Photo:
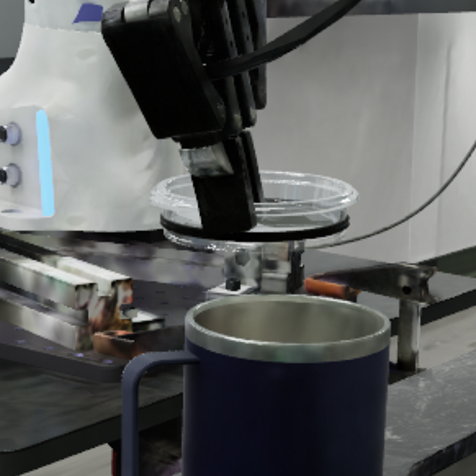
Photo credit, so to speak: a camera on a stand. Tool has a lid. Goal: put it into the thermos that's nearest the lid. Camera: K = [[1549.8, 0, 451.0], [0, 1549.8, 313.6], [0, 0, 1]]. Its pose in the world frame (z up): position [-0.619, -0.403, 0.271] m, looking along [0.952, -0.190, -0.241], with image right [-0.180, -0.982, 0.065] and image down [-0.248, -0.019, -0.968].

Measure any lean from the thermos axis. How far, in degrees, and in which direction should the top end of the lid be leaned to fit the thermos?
2° to the right

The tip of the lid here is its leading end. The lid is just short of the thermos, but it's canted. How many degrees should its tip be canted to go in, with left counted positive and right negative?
+2°

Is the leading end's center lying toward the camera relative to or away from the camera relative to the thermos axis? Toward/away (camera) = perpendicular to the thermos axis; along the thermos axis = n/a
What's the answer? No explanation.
Away

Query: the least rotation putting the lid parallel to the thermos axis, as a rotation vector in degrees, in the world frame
[2, 0, 0]

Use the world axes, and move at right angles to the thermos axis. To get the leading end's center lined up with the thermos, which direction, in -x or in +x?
-x

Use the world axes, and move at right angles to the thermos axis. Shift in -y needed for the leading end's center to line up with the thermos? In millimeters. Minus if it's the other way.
15.0

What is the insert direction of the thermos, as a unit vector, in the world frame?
[0.00, 0.00, -1.00]

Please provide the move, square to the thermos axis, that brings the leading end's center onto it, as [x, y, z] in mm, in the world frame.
[-14.3, -15.0, 0.0]

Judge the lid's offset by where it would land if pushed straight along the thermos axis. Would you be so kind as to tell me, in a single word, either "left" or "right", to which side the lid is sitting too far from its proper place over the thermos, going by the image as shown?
left
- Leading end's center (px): (255, 236)
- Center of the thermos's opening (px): (289, 317)
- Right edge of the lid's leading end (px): (345, 237)
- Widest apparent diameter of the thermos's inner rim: 191 px
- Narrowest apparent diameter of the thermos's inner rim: 47 px
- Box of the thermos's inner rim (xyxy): [192, 294, 383, 342]
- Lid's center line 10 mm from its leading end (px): (255, 214)
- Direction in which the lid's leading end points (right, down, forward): [-0.03, 0.97, 0.25]
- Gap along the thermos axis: 32.9 mm
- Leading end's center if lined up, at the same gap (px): (292, 244)
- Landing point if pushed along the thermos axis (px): (252, 308)
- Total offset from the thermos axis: 20.8 mm
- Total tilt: 2°
